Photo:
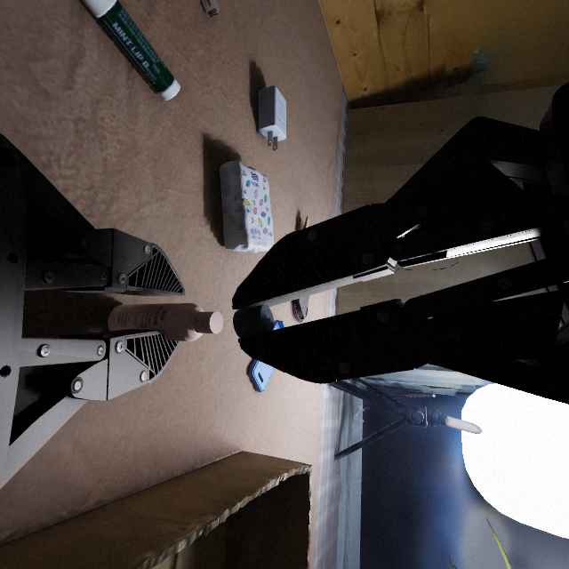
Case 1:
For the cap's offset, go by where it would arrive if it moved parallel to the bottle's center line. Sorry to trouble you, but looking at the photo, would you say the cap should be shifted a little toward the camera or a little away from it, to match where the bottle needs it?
away
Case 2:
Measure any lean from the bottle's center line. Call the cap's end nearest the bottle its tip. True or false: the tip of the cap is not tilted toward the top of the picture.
True
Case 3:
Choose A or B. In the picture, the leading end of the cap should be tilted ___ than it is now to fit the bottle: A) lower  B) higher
B
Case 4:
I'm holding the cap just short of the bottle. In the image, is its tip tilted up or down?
Down
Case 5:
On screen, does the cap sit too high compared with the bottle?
No
